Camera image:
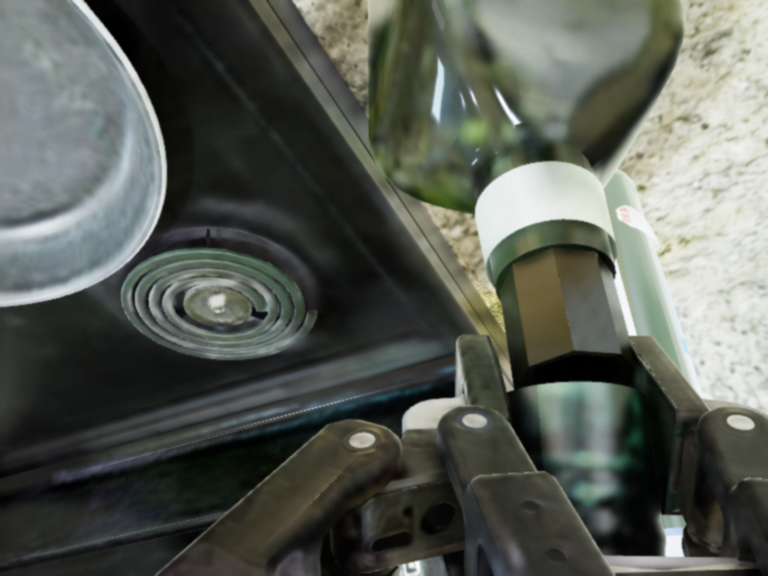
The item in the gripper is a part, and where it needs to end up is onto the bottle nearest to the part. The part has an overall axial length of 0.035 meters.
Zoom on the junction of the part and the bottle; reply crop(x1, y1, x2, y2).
crop(450, 290, 690, 530)
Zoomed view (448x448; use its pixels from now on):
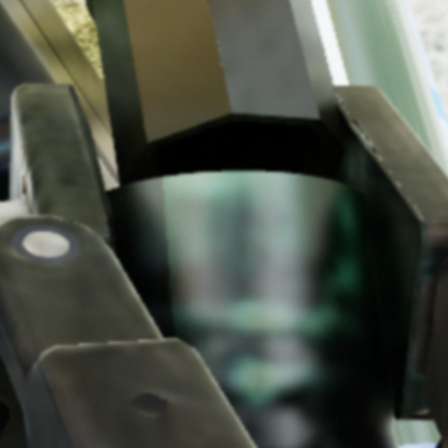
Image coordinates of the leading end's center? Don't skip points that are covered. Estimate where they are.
(218, 212)
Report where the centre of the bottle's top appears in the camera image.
(234, 172)
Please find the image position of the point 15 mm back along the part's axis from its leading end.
(230, 353)
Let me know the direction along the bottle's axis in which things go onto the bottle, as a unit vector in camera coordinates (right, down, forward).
[-0.02, -0.79, 0.61]
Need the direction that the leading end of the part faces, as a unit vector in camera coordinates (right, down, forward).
[0.02, -0.91, 0.41]
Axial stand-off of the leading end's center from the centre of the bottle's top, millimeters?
5.7 mm
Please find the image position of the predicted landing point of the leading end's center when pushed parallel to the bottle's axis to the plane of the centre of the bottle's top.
(209, 167)
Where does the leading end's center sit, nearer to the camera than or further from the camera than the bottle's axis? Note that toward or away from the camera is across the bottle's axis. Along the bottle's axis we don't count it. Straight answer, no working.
nearer
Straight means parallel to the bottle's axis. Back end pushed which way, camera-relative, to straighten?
Toward the camera.
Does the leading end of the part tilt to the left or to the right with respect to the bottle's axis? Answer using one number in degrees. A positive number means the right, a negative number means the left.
+5.9
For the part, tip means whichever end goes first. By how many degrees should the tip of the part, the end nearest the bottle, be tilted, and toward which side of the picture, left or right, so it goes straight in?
5.9° to the left
